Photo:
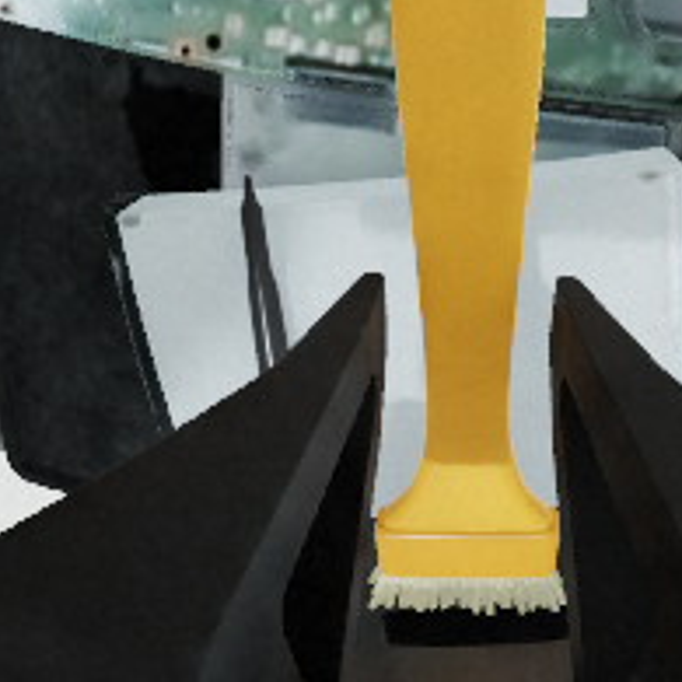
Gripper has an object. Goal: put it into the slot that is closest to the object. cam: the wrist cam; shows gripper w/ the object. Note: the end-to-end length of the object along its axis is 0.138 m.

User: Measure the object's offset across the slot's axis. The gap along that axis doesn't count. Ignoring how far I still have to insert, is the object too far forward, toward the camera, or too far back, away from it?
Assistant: It's too far back.
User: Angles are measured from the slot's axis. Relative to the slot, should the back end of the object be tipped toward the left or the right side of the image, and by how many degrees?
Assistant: Toward the left side, 4.8 degrees
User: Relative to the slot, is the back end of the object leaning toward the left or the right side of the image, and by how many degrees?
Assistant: Toward the right side, 4.8 degrees
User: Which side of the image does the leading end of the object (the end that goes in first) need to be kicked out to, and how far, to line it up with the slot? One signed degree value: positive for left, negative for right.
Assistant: -4.8°
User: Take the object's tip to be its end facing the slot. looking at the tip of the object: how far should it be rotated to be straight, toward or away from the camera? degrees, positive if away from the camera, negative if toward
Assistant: -10.0°
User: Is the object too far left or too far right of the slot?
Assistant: left
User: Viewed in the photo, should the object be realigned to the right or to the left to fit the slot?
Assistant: Right
